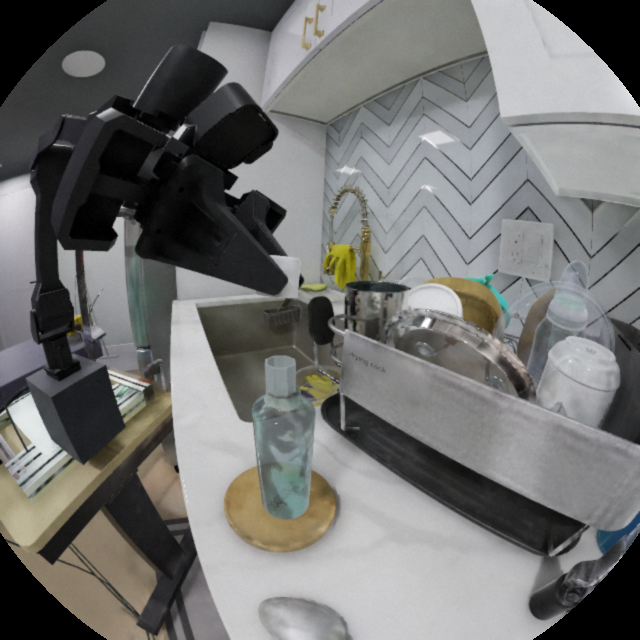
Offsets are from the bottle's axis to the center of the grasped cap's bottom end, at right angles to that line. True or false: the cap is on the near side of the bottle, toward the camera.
False

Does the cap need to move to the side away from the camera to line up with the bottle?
No

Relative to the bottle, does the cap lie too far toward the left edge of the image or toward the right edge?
It lies too far toward the left edge.

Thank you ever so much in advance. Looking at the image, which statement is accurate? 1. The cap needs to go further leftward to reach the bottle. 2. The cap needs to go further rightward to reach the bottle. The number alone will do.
2

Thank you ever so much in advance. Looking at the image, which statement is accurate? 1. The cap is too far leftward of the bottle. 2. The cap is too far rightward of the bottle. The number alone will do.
1

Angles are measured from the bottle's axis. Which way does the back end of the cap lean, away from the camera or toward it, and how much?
Away from the camera, 7 degrees.

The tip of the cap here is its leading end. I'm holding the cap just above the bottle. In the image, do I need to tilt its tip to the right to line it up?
Yes

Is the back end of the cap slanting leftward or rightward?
It slants rightward.
